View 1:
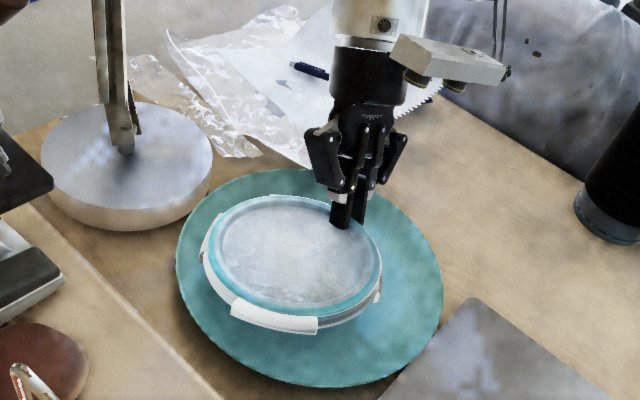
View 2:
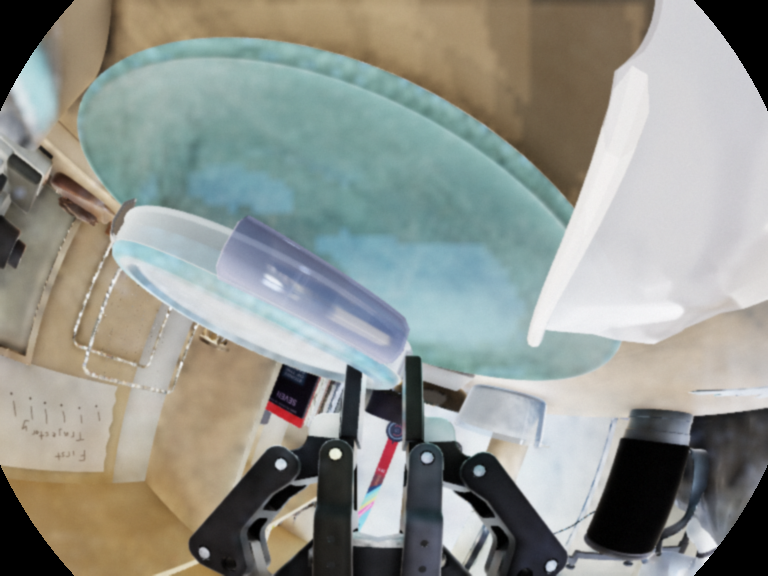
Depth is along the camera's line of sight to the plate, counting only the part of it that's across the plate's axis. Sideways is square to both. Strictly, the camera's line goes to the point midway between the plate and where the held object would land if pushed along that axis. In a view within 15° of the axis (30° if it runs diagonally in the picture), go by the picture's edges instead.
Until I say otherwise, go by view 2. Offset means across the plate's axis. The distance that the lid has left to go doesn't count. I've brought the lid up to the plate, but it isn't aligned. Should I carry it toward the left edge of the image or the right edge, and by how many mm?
The right edge, 28.6 mm
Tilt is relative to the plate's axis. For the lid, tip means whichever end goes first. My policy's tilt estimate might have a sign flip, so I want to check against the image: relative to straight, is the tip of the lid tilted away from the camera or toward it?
The tip is tilted away from the camera.
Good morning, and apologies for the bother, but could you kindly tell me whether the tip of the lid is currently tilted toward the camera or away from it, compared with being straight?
Away
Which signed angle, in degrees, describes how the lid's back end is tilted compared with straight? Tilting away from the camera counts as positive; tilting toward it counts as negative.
-8°
